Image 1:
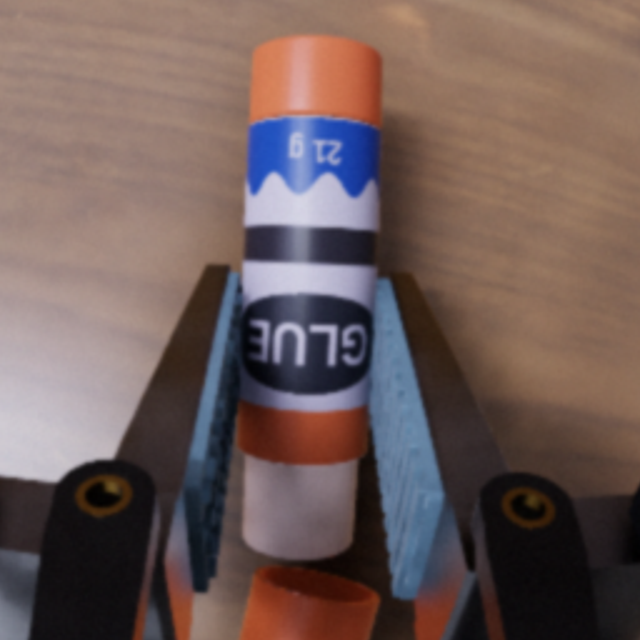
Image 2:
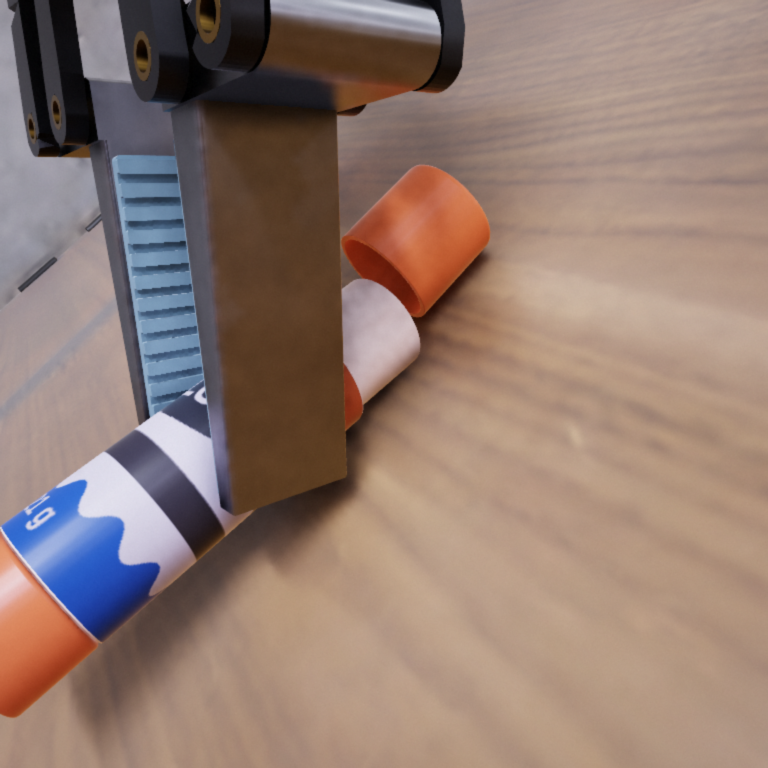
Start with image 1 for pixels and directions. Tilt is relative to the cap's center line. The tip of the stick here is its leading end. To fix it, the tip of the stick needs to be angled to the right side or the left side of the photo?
It needs to be angled to the left side.
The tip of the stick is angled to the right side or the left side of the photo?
It is angled to the right side.
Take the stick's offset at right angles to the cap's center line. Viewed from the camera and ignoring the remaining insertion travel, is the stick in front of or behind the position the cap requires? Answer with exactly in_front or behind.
behind
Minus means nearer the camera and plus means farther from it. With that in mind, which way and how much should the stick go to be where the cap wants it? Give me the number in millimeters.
-4 mm
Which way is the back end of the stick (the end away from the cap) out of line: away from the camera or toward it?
Toward it
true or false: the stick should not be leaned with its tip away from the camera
true
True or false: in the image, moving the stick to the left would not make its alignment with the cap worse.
False
